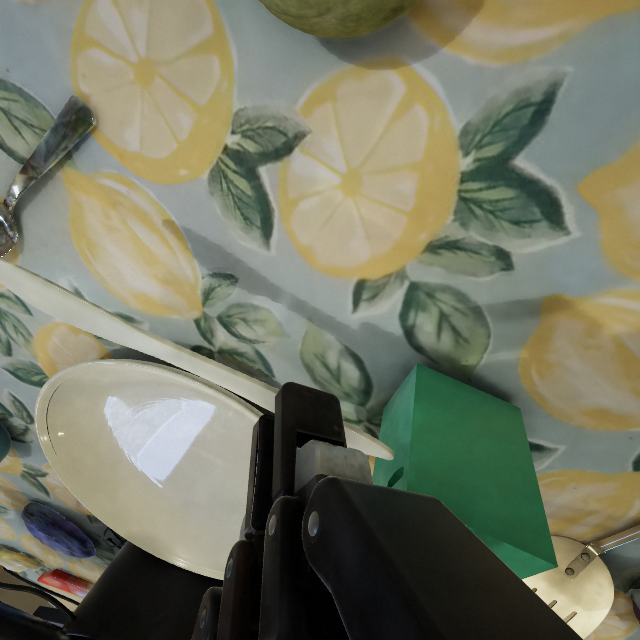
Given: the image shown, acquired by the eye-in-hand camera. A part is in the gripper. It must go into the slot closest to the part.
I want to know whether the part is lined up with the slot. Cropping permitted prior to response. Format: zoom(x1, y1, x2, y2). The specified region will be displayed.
zoom(320, 390, 440, 510)
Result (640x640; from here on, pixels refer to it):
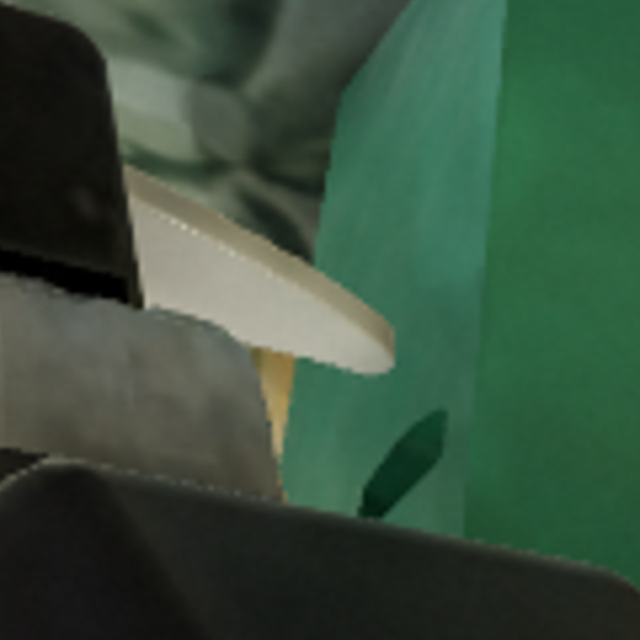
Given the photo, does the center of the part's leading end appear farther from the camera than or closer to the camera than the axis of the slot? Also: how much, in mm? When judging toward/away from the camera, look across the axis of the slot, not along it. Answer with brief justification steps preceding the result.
Leading end at (387, 353), slot at (401, 467)
Gap along the axis ≈ 5.3 mm
Pushed straight in, it lands at (457, 385)
Its miss has a component of 28.4 px closer to the camera
Scale that way ≈ 4.86 px/mm
Offset = 28.4 / 4.86 = 5.8 mm
=> Closer, 5.8 mm
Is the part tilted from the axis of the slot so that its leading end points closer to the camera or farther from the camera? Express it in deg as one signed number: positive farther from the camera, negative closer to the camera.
11
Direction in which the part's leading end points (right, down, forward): [0.87, 0.46, 0.15]
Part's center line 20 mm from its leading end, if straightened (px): (127, 236)
